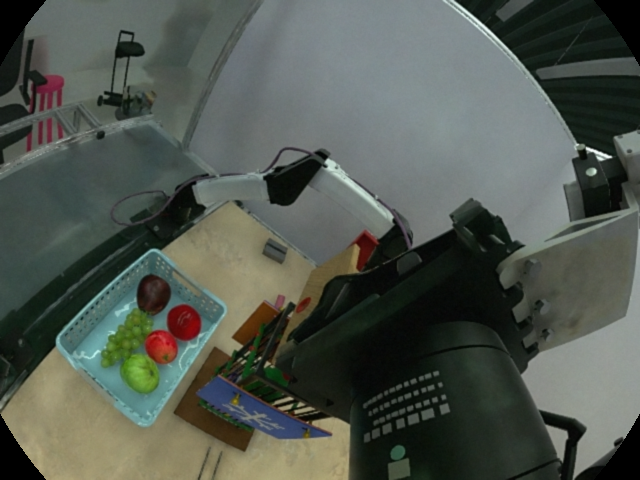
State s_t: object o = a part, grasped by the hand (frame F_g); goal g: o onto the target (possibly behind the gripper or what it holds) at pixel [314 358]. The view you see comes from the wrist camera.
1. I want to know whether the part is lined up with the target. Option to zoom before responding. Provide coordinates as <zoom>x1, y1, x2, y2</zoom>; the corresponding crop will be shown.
<zoom>220, 210, 490, 480</zoom>
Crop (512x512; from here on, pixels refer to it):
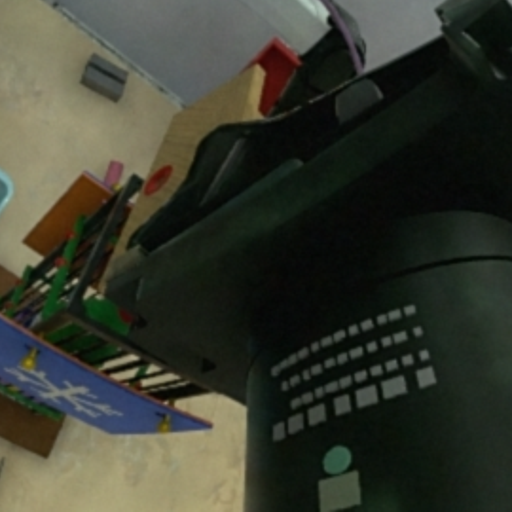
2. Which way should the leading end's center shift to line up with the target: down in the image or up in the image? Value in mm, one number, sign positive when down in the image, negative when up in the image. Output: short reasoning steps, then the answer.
Leading end at (220, 256), target at (178, 280)
Gap along the axis ≈ 37.7 mm
Pushed straight on, it lands at (177, 280)
Its miss has a component of 1.1 px up in the image
Scale that way ≈ 1.83 px/mm
Offset = 1.1 / 1.83 = 0.6 mm
Answer: +0.6
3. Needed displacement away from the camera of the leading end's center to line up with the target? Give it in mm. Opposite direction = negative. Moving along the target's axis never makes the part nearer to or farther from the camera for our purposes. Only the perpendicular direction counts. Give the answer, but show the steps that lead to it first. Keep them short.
Leading end at (220, 256), target at (178, 280)
Gap along the axis ≈ 37.7 mm
Pushed straight on, it lands at (177, 280)
Its miss has a component of 0.5 px closer to the camera
Scale that way ≈ 1.45 px/mm
Offset = 0.5 / 1.45 = 0.3 mm
Answer: +0.3
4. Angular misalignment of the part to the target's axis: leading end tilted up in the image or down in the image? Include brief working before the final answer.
Leading end at (220, 256)
10 mm back along its center line: (236, 250)
If it were straight, that would be at (233, 248)
The difference has a component of 3.2 px down in the image
At about 2.09 px/mm, that's 3.2 / 2.09 = 1.5 mm
Its back end leans asin(1.5 / 10) = 9° that way, so its leading end points up in the image
Answer: up
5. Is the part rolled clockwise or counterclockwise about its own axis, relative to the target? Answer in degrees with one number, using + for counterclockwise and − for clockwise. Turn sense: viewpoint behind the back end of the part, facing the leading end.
0
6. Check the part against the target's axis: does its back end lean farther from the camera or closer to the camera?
farther
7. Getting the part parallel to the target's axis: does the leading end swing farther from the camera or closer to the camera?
farther
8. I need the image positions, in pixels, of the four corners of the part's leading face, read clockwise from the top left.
(173, 115), (293, 232), (270, 398), (96, 289)
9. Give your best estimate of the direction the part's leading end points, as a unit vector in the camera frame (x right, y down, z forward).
[-0.71, 0.50, 0.50]
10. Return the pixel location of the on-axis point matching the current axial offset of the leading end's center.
(221, 257)
